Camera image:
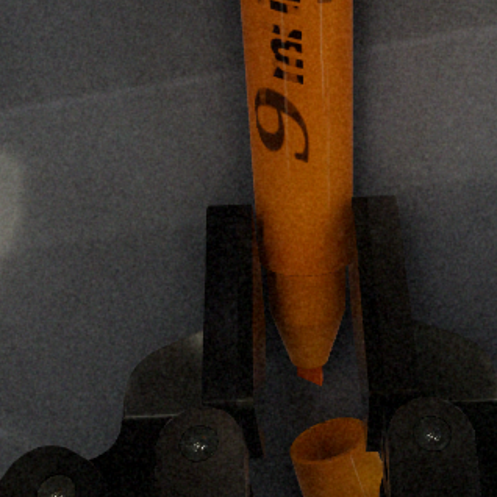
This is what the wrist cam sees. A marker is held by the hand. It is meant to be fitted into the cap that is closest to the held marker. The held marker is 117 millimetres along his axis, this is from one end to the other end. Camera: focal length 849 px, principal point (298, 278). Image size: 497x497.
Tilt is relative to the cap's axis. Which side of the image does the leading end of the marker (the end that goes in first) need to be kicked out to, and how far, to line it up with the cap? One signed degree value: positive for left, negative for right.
-15°

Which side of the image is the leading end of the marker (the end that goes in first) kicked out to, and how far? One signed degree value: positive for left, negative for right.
15°

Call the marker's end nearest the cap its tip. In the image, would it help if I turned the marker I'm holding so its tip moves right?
Yes

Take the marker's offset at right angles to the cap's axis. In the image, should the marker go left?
Yes

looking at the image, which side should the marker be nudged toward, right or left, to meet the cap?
left

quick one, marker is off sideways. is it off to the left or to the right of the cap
to the right

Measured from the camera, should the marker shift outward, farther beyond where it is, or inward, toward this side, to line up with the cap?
Inward

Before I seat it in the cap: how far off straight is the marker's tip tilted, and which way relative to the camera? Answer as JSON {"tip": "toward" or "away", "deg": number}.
{"tip": "away", "deg": 8}

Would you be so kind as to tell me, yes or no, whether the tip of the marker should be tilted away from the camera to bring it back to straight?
No

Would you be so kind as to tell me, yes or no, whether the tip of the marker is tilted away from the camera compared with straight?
Yes
